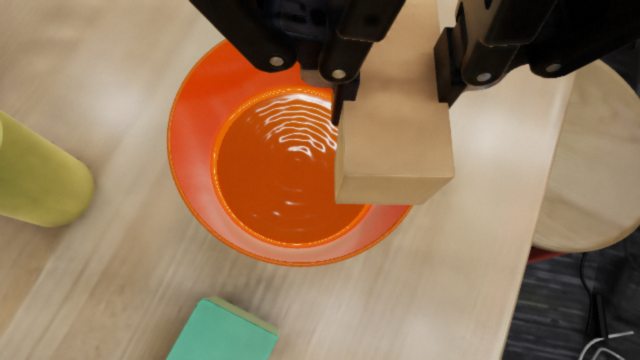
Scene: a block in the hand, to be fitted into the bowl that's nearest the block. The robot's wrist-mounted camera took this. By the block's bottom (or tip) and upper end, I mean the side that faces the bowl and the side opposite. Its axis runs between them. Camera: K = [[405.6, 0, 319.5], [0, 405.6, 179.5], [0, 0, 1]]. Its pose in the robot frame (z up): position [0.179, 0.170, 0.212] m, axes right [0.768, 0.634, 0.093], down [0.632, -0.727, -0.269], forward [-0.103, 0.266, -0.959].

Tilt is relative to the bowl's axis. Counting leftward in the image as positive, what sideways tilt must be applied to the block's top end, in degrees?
-3°

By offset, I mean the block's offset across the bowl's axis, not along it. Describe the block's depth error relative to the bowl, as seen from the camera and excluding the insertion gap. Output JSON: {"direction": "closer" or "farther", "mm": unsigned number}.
{"direction": "farther", "mm": 14}

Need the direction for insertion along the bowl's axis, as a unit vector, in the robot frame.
[0.00, 0.00, -1.00]

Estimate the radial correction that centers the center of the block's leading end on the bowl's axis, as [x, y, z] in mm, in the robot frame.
[-23.0, -23.3, 0.0]

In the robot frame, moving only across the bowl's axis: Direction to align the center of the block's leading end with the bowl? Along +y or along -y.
-y

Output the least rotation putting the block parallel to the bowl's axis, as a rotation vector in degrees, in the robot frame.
[0, 3, 0]

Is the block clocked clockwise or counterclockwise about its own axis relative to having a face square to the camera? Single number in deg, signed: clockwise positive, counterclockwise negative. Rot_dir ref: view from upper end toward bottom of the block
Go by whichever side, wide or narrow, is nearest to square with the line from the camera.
-22

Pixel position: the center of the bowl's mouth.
(302, 132)

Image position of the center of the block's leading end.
(375, 123)

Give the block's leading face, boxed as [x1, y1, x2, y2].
[333, 50, 422, 205]

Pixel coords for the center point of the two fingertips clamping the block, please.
(381, 106)

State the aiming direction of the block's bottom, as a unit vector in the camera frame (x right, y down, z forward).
[-0.04, 0.30, 0.95]

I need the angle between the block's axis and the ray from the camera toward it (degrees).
27 degrees

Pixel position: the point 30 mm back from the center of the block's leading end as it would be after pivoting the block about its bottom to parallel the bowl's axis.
(393, 91)

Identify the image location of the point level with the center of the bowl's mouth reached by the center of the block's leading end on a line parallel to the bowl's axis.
(372, 128)

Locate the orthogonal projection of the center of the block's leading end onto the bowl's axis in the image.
(303, 127)
